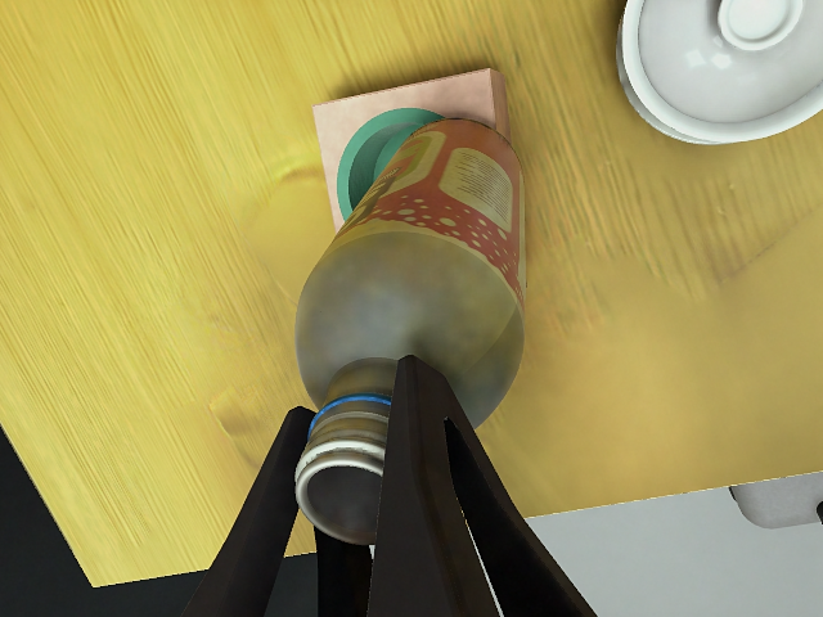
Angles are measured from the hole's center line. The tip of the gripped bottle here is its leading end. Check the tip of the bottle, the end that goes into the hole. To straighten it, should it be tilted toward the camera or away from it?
Toward the camera
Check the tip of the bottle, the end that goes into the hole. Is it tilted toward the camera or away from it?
Away from it
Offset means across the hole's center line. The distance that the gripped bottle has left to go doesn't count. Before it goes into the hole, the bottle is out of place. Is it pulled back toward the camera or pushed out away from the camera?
Pulled back
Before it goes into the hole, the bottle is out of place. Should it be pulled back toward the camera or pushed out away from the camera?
Pushed out
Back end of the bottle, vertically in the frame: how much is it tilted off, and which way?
15°, down
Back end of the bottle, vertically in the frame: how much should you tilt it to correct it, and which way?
15°, up
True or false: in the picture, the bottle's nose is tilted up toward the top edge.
True
